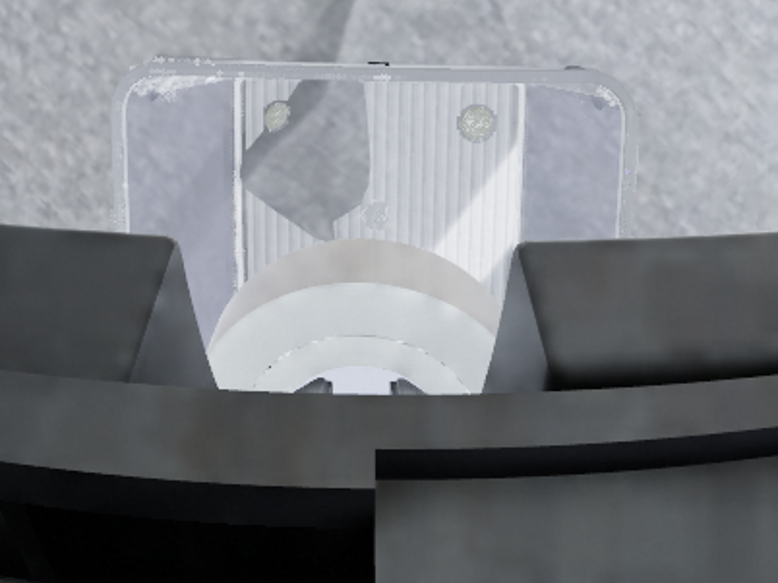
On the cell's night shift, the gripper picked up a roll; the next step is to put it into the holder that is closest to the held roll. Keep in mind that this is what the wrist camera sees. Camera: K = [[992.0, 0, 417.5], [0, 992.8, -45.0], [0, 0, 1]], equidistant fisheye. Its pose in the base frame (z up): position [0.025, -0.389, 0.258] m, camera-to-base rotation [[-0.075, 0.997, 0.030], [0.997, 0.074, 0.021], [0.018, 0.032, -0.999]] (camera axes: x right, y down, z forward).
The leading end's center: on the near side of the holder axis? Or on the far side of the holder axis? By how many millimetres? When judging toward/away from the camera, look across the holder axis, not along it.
0.5 mm to the far side
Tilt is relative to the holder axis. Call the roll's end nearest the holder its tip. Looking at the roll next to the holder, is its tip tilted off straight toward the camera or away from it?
Its tip is tilted off toward the camera.
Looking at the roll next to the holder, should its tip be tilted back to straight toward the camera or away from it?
Its tip should be tilted back away from the camera.
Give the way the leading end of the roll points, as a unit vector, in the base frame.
[-0.07, 0.00, -1.00]
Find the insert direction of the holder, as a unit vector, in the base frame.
[0.00, 0.00, -1.00]
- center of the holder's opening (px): (370, 321)
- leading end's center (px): (364, 378)
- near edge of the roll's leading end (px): (375, 237)
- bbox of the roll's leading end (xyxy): [209, 237, 520, 500]
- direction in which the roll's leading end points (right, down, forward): [-0.01, -0.10, 0.99]
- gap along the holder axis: 24.7 mm
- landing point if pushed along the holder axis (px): (368, 323)
